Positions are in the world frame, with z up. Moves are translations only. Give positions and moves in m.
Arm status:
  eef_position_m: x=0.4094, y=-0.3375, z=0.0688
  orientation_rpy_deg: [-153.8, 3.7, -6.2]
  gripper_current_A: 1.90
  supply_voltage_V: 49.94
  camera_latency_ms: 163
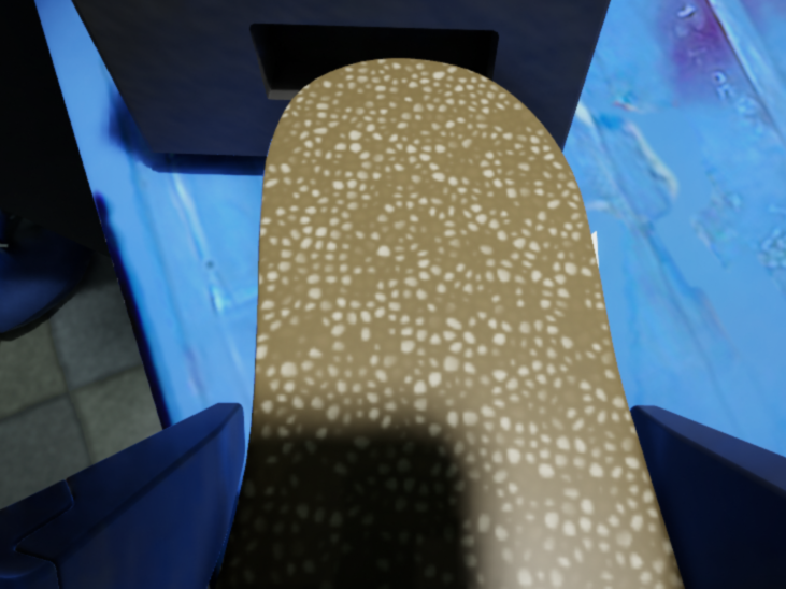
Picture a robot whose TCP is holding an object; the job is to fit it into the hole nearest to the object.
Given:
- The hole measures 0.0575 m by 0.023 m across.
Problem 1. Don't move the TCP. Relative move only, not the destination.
x=0.0000, y=0.0000, z=0.0000
